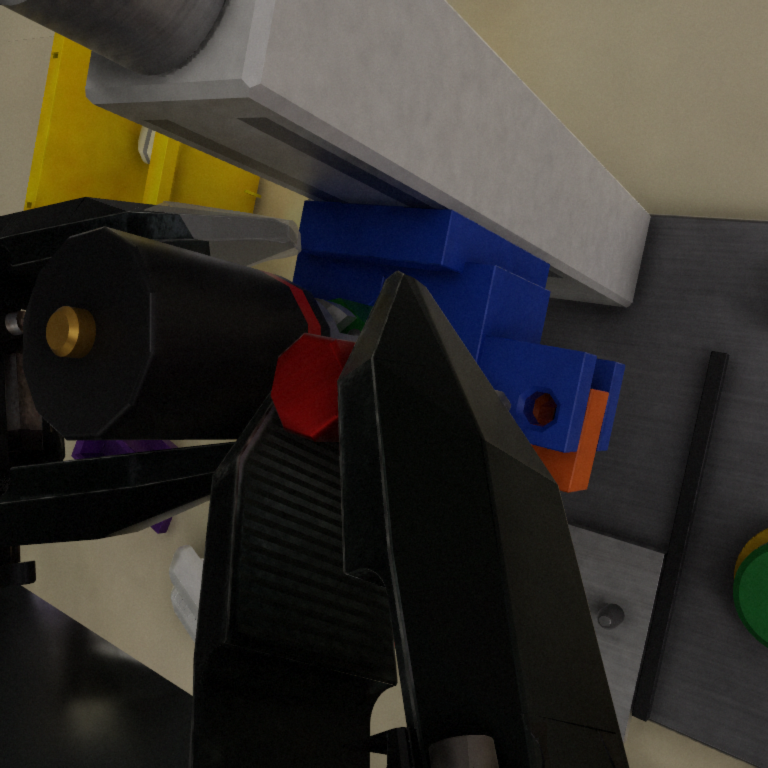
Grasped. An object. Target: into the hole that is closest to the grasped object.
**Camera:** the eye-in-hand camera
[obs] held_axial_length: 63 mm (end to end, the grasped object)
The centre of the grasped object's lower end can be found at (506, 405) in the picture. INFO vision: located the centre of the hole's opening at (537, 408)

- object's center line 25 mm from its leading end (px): (444, 399)
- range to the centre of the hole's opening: 16.2 cm
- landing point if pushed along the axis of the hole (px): (519, 406)
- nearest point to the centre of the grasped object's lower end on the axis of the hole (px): (524, 407)

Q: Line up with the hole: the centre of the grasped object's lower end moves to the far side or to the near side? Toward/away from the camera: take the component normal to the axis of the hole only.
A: near side

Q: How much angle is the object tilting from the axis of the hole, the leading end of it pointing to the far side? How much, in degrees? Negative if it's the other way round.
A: -3
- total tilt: 3°
